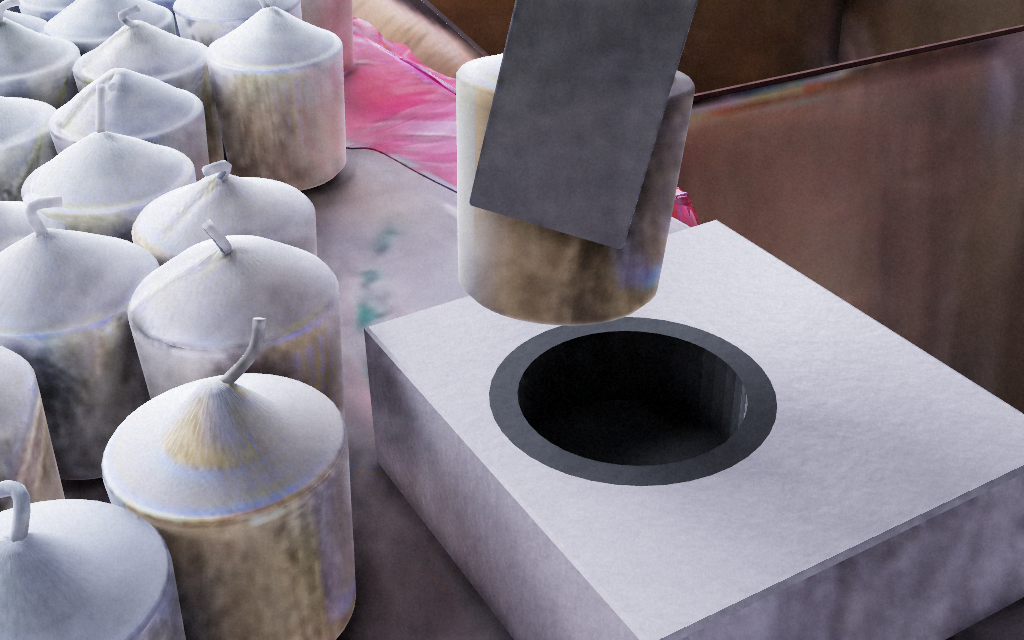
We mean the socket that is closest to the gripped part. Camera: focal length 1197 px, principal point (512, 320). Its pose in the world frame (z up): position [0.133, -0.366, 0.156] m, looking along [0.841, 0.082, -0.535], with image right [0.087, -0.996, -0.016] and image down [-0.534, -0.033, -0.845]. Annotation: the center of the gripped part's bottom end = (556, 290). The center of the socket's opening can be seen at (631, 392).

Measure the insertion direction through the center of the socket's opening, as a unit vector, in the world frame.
[0.00, 0.00, -1.00]
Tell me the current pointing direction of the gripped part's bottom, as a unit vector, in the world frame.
[-0.16, 0.05, -0.99]
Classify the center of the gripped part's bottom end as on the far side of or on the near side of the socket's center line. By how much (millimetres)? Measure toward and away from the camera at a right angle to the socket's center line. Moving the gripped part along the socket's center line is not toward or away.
6.6 mm to the far side
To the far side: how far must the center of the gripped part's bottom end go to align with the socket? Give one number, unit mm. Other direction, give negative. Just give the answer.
-6.6
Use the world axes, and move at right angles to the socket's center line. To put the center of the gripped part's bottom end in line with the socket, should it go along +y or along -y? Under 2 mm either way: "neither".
-y
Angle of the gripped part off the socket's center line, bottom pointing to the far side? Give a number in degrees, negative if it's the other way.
-9.3
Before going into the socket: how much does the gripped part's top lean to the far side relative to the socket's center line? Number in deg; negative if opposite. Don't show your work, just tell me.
9.3
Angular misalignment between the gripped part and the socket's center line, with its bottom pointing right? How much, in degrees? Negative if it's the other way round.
-2.8
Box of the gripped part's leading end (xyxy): [460, 257, 652, 329]
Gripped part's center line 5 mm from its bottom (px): (558, 263)
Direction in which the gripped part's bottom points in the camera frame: [-0.04, 0.92, 0.39]
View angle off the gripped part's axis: 68.3°
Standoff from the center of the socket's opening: 16.5 mm
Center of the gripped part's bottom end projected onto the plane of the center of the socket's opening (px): (556, 369)
